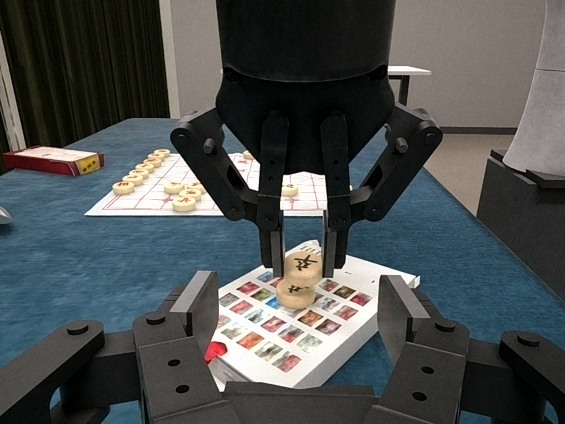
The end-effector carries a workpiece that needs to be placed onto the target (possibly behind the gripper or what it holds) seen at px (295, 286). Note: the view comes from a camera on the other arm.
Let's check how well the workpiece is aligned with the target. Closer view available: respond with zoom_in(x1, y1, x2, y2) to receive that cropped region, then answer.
zoom_in(270, 240, 370, 340)
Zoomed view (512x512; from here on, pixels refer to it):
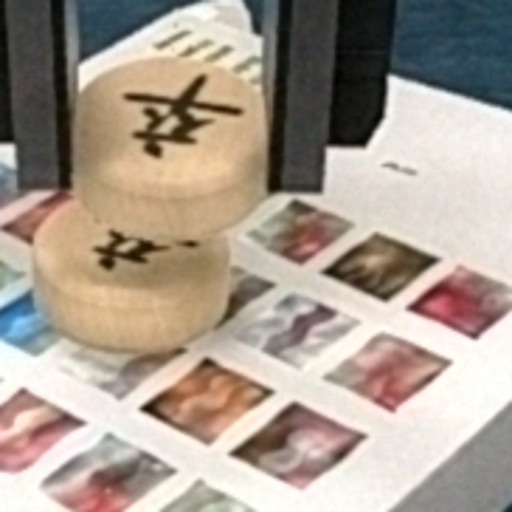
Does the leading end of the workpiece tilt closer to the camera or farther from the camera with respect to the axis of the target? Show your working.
Leading end at x=169, y=177
10 mm back along its center line: x=169, y=114
If it were straight, that would be at x=171, y=105
The difference has a component of 7.1 px closer to the camera
At about 4.05 px/mm, that's 7.1 / 4.05 = 1.8 mm
Its upper end leans asin(1.8 / 10) = 10° that way, so its leading end points farther from the camera
Answer: Farther
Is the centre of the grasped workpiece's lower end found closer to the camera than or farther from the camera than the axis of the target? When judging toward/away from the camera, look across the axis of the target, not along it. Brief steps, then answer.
Leading end at x=169, y=177, target at x=131, y=236
Gap along the axis ≈ 11.4 mm
Pushed straight on, it lands at x=167, y=255
Its miss has a component of 17.8 px closer to the camera
Scale that way ≈ 4.36 px/mm
Offset = 17.8 / 4.36 = 4.1 mm
Answer: Closer
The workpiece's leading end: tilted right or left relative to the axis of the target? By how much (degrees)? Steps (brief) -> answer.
Leading end at x=169, y=177
10 mm back along its center line: x=169, y=114
If it were straight, that would be at x=171, y=105
The difference has a component of 1.5 px left
At about 8.21 px/mm, that's 1.5 / 8.21 = 0.2 mm
Its upper end leans asin(0.2 / 10) = 1° that way, so its leading end points right
Answer: 1 degree right
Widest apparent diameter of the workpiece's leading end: 204 px
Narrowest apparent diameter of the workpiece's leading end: 136 px
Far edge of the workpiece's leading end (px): x=169, y=111
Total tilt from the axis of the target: 10 degrees
